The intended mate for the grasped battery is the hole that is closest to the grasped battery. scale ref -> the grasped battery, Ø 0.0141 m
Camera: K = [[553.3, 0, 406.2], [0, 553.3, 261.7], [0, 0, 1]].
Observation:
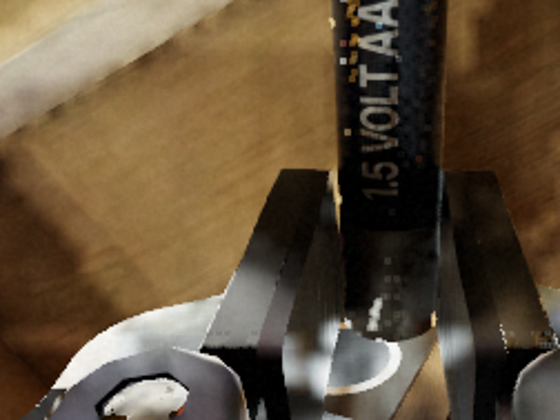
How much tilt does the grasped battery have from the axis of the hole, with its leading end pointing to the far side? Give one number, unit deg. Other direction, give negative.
-1

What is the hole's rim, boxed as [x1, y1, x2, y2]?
[290, 328, 390, 387]

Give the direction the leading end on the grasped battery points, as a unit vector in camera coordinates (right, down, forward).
[-0.01, 0.91, 0.42]

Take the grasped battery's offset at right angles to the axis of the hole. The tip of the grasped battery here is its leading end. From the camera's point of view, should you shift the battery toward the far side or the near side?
The near side

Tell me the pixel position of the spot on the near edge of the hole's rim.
(339, 387)

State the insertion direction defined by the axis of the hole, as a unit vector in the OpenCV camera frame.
[-0.02, 0.90, 0.44]

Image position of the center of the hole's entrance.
(340, 355)

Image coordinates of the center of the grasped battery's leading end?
(390, 325)

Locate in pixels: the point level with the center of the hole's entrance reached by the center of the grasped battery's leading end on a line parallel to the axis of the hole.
(390, 338)

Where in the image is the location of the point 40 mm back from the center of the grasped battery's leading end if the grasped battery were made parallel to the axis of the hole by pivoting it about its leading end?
(391, 47)
